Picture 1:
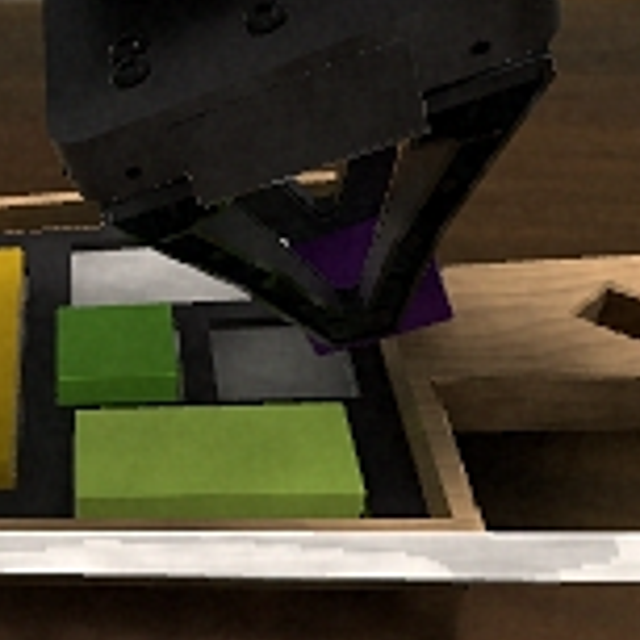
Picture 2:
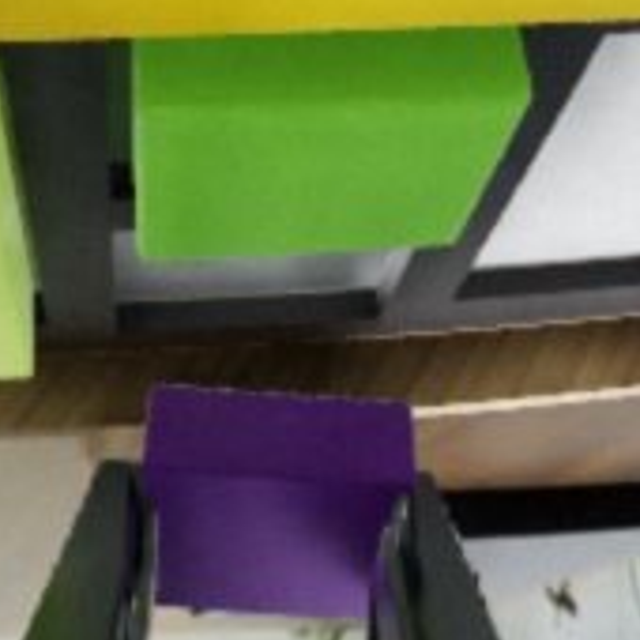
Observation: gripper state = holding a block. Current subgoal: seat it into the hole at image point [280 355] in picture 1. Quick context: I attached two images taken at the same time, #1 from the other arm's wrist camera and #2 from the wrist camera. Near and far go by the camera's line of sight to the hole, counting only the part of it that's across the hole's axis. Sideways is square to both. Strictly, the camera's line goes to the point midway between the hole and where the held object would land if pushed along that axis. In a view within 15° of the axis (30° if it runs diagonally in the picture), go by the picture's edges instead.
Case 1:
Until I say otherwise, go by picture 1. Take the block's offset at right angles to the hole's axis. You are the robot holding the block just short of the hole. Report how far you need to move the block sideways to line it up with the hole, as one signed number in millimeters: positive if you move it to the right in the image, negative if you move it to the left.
-16.8 mm
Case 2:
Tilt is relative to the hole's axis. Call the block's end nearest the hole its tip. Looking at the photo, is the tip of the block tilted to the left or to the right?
To the right.
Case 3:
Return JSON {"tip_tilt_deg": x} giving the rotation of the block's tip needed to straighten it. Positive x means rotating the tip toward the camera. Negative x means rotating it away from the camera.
{"tip_tilt_deg": 14}
